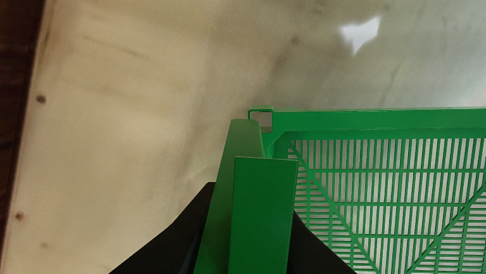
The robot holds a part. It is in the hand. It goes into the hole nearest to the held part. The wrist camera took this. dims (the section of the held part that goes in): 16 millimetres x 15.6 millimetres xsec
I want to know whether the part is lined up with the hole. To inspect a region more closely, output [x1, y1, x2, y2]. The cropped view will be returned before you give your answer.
[200, 90, 300, 190]
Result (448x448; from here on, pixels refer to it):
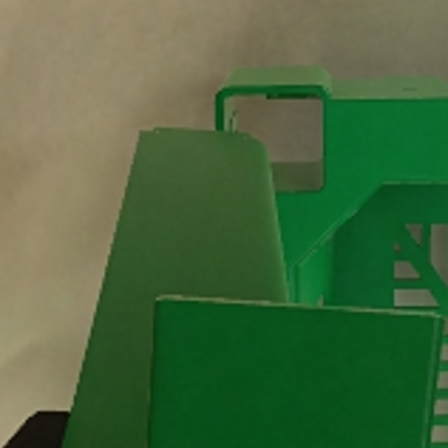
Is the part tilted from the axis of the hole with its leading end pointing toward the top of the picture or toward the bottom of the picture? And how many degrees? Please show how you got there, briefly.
Leading end at (202, 178)
50 mm back along its center line: (197, 280)
If it were straight, that would be at (167, 260)
The difference has a component of 20.1 px toward the bottom of the picture
At about 7.95 px/mm, that's 20.1 / 7.95 = 2.5 mm
Its rear end leans asin(2.5 / 50) = 3° that way, so its leading end points toward the top of the picture
Answer: Up, 3°
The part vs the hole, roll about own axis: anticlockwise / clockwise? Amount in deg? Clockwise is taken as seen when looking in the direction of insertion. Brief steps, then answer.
Across its leading end, its midline runs from (151, 175) to (252, 181)
Matched to the hole, that would run from (151, 179) to (252, 177)
So it's rolled about 6° clockwise
Answer: Clockwise, 6°
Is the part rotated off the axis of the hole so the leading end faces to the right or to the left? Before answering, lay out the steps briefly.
Leading end at (202, 178)
50 mm back along its center line: (197, 280)
If it were straight, that would be at (167, 260)
The difference has a component of 29.3 px to the right
At about 8.2 px/mm, that's 29.3 / 8.2 = 3.6 mm
Its rear end leans asin(3.6 / 50) = 4° that way, so its leading end points to the left
Answer: Left
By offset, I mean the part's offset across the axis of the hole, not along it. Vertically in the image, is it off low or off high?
Low
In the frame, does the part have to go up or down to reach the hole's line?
It has to go up in the frame.
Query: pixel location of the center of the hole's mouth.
(273, 144)
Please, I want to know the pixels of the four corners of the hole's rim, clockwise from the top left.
(222, 95), (323, 93), (324, 192), (225, 193)
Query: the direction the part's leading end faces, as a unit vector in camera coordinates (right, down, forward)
[0.02, -0.27, 0.96]
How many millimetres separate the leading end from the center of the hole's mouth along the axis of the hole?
Hard to tell from nearly end-on: roughly 0 to 19 mm. A look from the side would help.
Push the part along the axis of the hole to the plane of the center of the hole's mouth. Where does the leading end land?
(207, 164)
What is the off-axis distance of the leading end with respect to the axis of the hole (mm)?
11.3 mm
